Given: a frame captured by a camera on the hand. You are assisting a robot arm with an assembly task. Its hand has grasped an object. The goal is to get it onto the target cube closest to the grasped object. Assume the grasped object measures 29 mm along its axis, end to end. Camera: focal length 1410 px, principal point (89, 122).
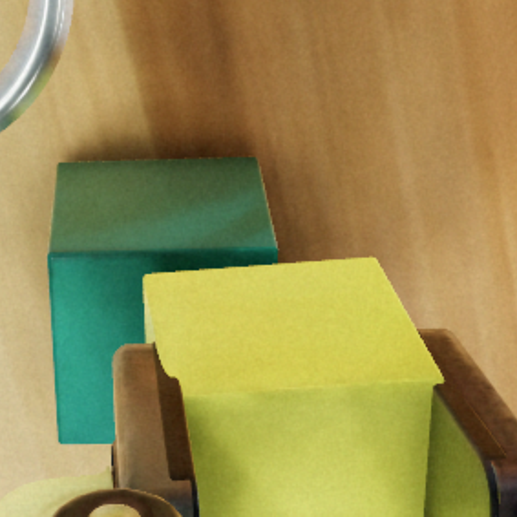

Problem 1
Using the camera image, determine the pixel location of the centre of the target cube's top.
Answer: (164, 351)
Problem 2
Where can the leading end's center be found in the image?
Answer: (260, 365)
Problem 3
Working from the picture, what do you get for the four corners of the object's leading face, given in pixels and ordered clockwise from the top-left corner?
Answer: (142, 272), (376, 254), (372, 453), (151, 471)
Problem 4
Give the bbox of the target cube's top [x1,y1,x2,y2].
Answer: [45, 247, 280, 448]
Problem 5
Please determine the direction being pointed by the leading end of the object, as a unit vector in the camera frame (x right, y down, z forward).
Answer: [-0.06, -0.35, 0.93]
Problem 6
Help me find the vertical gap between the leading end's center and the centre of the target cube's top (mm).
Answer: 5.0
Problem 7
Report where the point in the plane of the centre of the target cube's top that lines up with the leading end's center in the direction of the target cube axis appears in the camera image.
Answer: (257, 344)
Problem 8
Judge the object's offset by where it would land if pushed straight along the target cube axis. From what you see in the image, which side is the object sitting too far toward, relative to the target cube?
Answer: The right
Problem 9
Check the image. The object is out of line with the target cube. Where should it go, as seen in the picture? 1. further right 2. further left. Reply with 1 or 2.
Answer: 2
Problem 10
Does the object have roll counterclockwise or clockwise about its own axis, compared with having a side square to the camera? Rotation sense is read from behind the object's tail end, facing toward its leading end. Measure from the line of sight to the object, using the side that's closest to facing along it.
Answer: Clockwise
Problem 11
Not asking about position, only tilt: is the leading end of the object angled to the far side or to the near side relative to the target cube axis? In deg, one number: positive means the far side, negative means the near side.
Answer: 1
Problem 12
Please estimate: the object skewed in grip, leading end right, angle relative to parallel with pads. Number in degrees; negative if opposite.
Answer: 1
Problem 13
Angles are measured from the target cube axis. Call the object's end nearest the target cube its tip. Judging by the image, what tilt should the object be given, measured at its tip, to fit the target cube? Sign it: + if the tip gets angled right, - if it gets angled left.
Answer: 5°
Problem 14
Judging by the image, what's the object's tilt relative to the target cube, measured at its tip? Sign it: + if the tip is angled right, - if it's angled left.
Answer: -5°
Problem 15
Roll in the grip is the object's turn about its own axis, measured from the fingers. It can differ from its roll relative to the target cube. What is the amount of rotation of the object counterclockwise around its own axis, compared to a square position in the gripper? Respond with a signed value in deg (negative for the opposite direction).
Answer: 1
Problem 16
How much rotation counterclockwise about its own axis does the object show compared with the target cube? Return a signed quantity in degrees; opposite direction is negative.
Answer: 1
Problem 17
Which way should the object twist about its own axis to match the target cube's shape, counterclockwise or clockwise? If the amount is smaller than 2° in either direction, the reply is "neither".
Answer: neither
